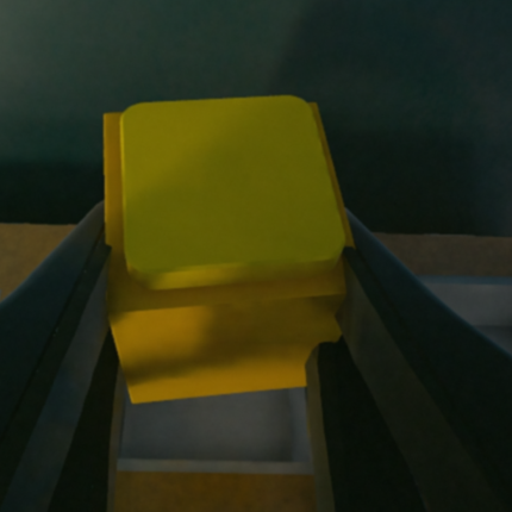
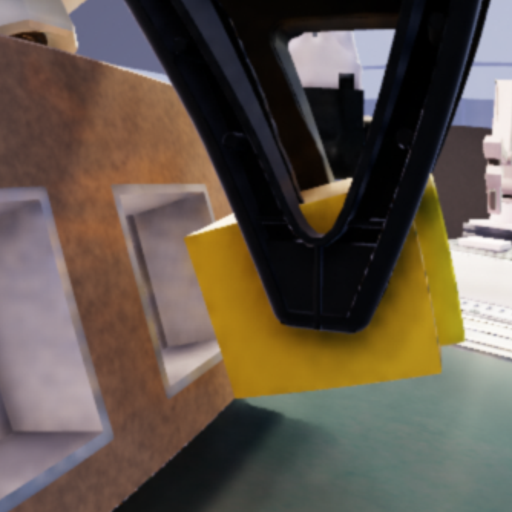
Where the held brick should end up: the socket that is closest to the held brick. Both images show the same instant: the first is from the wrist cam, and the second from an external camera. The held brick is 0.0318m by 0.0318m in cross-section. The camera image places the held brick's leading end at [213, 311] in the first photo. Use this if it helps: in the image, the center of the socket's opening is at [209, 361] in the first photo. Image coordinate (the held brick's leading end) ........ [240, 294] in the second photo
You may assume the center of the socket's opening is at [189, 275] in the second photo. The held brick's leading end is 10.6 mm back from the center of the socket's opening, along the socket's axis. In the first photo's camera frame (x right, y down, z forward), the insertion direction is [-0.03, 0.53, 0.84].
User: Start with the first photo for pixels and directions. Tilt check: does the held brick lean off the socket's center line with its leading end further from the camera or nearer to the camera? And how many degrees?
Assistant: 0 degrees

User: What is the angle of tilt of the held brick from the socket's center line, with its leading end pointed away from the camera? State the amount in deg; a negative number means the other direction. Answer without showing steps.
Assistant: 0

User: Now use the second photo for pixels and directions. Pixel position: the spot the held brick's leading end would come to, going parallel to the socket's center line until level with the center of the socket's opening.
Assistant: [196, 303]

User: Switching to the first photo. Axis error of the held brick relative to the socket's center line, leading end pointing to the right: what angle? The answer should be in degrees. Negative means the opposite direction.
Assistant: -1

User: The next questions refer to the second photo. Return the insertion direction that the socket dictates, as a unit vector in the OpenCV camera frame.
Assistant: [-0.81, 0.18, 0.55]

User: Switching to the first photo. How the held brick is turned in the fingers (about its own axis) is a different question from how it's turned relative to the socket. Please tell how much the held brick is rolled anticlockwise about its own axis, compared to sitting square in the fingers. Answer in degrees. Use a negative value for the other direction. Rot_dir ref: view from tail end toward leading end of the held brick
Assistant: +7

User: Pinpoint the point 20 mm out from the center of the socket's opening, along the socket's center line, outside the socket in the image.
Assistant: [211, 321]

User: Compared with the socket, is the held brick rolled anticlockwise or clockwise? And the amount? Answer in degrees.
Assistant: Anticlockwise, 7 degrees

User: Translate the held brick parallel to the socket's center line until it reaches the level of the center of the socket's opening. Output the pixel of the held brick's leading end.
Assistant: [212, 332]

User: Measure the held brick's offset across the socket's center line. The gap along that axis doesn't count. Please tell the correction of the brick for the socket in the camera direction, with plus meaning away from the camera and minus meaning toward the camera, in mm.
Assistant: -6.1 mm

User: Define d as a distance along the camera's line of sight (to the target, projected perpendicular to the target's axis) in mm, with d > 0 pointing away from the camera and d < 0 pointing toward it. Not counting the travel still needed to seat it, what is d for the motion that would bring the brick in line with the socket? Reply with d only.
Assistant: -6.1

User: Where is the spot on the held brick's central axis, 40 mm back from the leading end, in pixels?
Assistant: [225, 188]

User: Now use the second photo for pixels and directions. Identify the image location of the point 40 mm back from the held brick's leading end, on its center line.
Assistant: [434, 253]

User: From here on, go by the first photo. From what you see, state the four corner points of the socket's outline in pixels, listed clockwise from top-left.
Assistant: [125, 275], [297, 279], [309, 462], [104, 458]

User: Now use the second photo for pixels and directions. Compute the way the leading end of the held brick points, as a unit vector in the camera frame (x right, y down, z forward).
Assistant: [-0.80, 0.18, 0.57]

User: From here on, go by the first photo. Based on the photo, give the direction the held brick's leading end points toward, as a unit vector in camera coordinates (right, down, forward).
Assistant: [-0.05, 0.53, 0.85]

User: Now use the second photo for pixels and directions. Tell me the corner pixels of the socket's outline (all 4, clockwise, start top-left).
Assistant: [119, 194], [204, 191], [241, 335], [170, 386]
